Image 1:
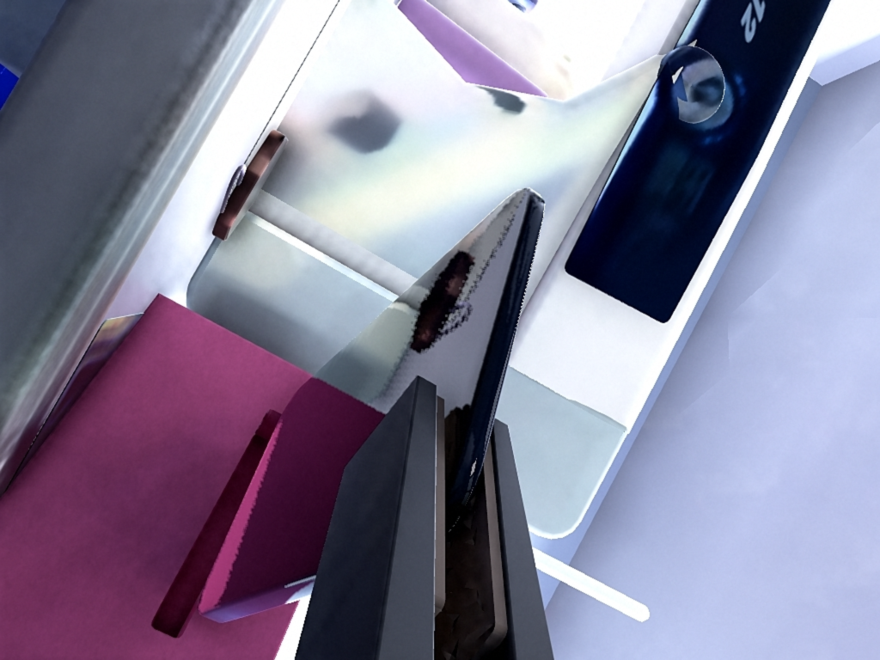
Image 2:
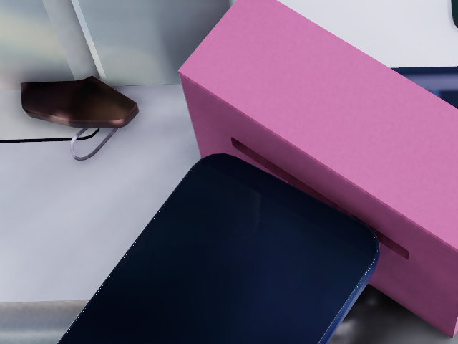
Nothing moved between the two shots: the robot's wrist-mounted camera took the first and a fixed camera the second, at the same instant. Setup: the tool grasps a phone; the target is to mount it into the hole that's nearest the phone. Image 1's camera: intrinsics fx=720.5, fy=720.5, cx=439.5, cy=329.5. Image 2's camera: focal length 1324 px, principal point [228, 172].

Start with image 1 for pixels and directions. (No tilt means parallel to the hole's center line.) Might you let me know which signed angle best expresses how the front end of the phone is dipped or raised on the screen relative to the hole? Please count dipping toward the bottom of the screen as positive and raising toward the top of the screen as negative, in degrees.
-5.6°

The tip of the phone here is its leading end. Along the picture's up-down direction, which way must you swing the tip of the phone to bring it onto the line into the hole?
Downward

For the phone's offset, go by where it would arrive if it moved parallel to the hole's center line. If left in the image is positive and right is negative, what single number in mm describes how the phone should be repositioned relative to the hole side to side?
+7.2 mm

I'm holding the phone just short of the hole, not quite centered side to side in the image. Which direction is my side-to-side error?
Rightward.

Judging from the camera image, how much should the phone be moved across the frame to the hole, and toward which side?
7.2 mm toward the left

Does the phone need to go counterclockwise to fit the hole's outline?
No

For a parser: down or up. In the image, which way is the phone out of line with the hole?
up

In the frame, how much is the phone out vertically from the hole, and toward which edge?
3.3 mm, toward the top edge

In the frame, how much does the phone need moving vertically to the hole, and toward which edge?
3.3 mm, toward the bottom edge

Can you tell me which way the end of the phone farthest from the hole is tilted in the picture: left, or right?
Right
